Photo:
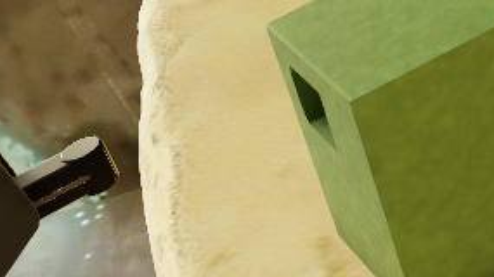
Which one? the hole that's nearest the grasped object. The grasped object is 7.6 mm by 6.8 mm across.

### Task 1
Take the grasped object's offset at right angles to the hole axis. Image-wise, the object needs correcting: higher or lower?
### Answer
Lower

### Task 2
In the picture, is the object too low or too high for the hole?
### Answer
It's too high in the picture.

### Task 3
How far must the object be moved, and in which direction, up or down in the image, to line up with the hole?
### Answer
8 mm down
